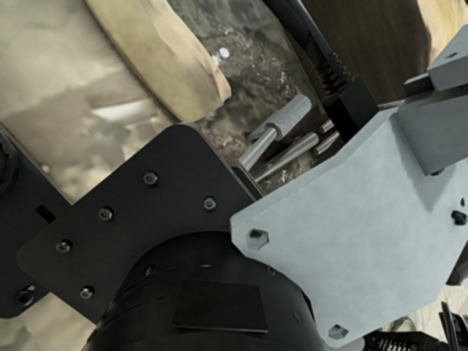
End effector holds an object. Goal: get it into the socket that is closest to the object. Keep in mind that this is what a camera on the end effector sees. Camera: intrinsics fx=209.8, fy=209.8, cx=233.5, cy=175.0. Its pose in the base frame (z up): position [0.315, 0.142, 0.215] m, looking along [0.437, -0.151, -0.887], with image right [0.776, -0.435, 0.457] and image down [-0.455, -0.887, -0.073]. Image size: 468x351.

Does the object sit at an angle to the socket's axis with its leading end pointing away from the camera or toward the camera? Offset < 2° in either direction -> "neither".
away
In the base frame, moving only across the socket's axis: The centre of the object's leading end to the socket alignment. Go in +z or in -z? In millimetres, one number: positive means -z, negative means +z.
5.4
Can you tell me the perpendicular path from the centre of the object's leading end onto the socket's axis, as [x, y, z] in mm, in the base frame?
[0.4, -1.6, -5.4]
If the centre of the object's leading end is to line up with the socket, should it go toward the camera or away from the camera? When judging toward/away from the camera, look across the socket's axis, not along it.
away
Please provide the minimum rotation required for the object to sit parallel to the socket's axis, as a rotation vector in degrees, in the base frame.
[2, -7, -1]
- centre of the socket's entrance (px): (273, 131)
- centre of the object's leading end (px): (273, 131)
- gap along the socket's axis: 4.7 mm
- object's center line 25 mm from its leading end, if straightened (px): (257, 146)
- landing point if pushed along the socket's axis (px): (275, 129)
